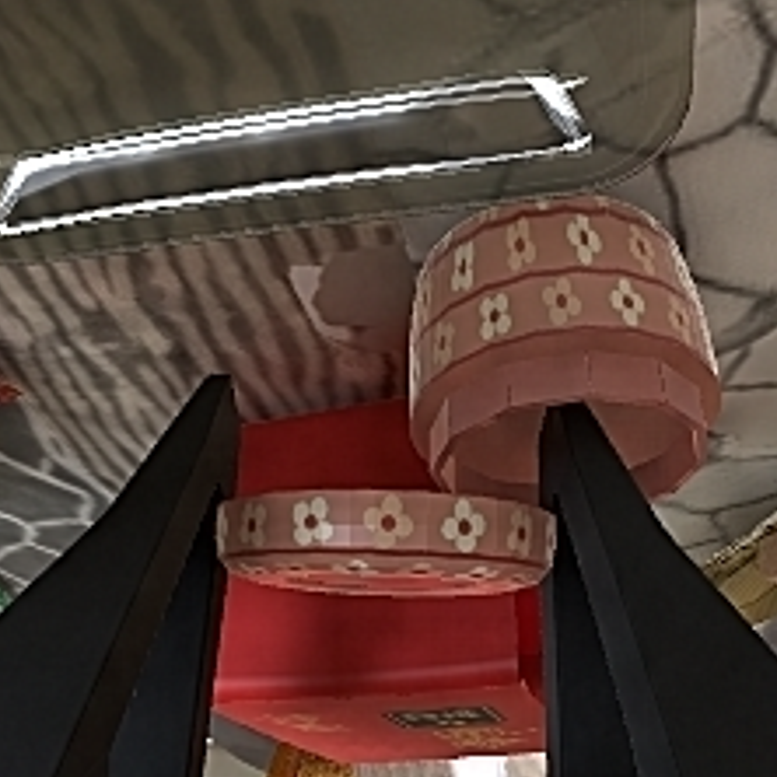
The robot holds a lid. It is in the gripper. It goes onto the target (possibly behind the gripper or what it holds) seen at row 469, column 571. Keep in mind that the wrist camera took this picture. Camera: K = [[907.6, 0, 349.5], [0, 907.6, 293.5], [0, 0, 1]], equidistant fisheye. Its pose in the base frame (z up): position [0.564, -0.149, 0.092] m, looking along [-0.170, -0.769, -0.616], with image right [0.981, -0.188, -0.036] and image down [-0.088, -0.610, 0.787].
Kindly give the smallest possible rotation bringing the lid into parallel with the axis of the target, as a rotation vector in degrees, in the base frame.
[-15, 3, 0]
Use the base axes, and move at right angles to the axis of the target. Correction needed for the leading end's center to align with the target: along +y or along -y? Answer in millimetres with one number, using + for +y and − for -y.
-3
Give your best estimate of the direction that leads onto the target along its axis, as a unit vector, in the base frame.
[0.00, 0.00, -1.00]
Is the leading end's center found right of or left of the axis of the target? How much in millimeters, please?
Left, 26 mm
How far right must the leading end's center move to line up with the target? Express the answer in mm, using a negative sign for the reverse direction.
26
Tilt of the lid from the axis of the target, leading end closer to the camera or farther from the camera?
Closer
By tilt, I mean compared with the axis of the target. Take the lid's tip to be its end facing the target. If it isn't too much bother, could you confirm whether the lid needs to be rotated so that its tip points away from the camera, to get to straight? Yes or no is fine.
Yes
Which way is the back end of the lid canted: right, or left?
It's canted left.
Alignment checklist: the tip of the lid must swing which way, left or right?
left
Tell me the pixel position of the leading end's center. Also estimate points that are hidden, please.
(386, 520)
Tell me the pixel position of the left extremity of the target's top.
(430, 476)
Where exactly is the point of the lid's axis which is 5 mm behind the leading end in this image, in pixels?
(384, 557)
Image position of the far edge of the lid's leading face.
(403, 542)
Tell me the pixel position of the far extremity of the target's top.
(562, 525)
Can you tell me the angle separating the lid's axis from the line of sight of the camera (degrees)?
81 degrees
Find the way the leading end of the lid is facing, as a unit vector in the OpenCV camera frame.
[0.04, -0.92, 0.39]
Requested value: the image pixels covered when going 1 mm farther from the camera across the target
3.3
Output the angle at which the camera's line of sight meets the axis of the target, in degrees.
64 degrees
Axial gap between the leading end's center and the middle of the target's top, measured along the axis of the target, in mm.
7 mm
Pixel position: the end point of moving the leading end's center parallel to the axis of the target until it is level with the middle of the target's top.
(386, 473)
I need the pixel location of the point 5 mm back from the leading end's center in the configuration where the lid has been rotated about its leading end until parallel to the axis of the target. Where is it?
(385, 554)
